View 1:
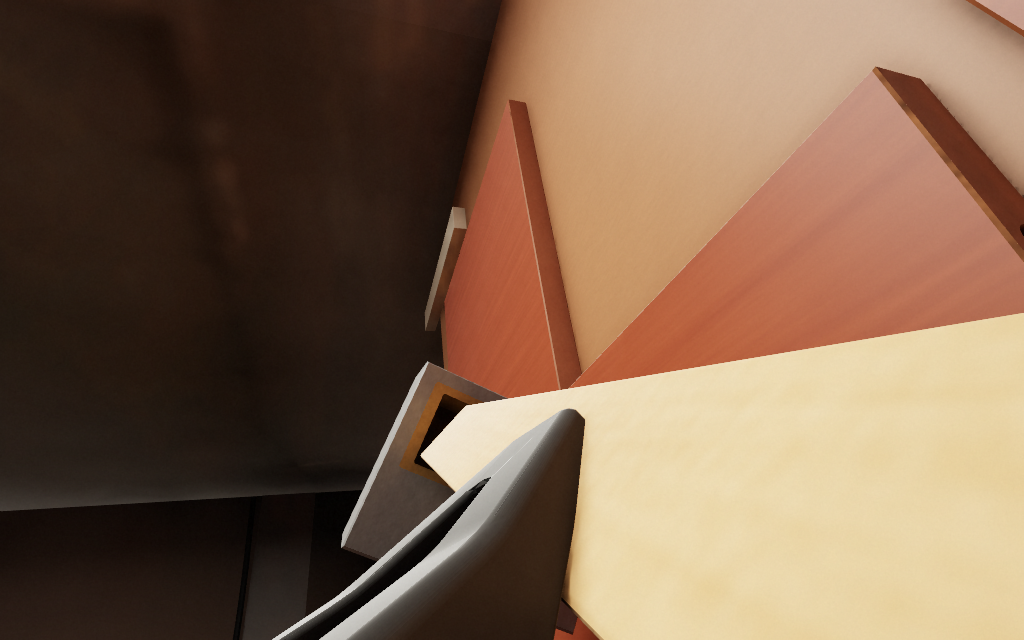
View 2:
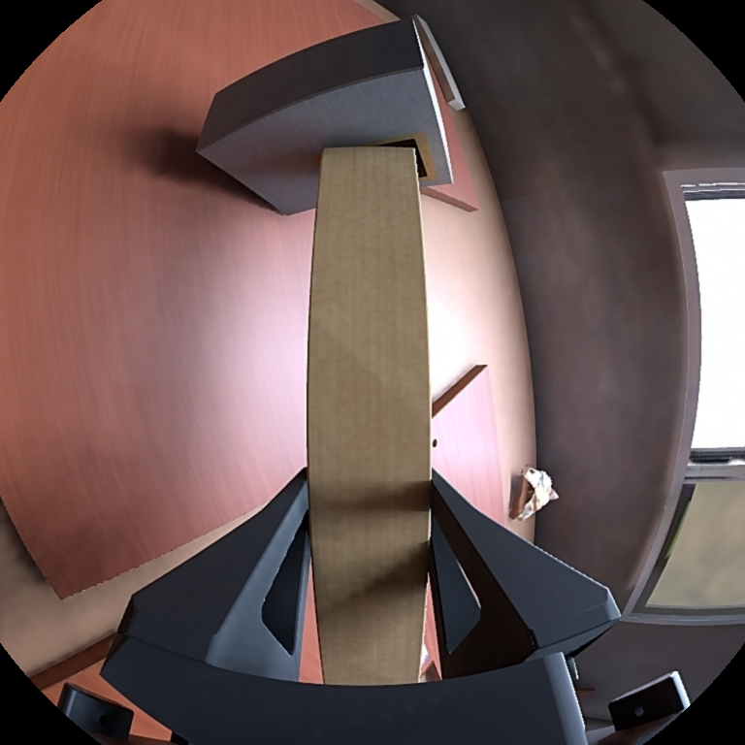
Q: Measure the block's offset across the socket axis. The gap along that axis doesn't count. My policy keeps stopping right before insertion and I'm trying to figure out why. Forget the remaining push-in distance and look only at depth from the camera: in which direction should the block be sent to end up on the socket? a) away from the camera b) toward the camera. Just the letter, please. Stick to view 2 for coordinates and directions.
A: a

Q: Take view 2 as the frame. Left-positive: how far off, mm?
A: 4.2 mm

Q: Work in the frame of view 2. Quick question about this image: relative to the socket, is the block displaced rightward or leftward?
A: It's displaced leftward.

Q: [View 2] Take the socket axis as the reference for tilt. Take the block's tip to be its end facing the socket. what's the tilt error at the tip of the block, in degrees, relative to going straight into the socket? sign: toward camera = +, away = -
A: -6°

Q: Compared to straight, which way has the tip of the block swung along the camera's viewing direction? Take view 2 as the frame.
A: Away from the camera

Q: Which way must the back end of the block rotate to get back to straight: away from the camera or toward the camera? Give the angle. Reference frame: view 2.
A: Away from the camera, 6°

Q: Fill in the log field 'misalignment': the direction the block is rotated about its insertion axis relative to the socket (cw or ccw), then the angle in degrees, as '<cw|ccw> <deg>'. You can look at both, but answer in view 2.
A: cw 20

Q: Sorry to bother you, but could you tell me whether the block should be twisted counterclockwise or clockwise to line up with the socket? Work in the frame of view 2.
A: Counterclockwise

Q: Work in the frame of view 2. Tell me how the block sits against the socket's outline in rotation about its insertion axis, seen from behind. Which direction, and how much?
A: Clockwise, 20 degrees
